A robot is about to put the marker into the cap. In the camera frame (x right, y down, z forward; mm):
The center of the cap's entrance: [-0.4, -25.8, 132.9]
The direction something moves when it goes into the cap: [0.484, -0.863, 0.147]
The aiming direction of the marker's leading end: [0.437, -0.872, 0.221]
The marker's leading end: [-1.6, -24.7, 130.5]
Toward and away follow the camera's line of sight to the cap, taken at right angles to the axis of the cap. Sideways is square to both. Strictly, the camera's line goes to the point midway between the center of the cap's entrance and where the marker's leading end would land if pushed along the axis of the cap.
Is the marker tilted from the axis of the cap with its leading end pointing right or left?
left
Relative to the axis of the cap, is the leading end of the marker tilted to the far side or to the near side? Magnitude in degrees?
5° to the far side
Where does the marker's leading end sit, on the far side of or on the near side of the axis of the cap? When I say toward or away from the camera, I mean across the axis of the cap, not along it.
near side
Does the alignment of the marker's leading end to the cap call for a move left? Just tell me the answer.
no
